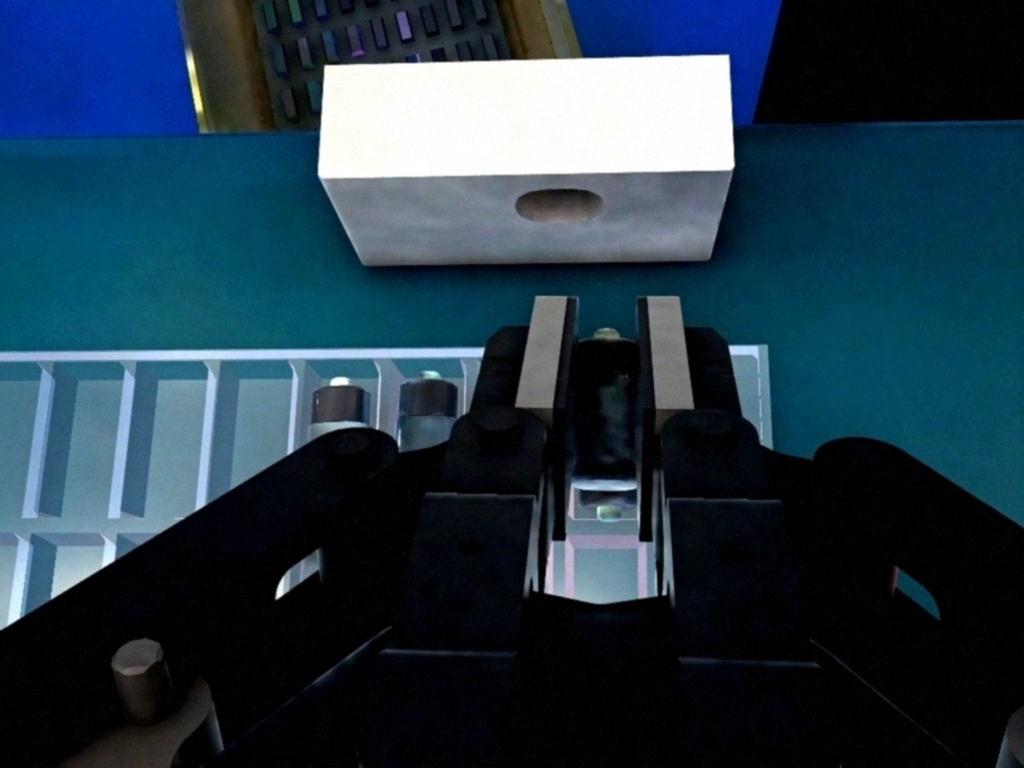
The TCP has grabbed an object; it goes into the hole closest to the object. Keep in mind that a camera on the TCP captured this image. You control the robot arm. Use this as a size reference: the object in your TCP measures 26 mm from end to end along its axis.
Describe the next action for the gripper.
Move the object 8.0 mm to the left and 4.2 mm away from the viewer. Then slide it straight in.

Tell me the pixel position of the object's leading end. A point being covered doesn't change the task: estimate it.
(606, 331)

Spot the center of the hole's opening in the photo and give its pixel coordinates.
(559, 206)

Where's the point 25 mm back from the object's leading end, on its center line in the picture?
(605, 476)

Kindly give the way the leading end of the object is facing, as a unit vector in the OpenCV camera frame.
[0.03, -0.96, 0.28]

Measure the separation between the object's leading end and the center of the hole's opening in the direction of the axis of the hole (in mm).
25.2 mm

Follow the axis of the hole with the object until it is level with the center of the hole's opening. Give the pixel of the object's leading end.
(604, 195)
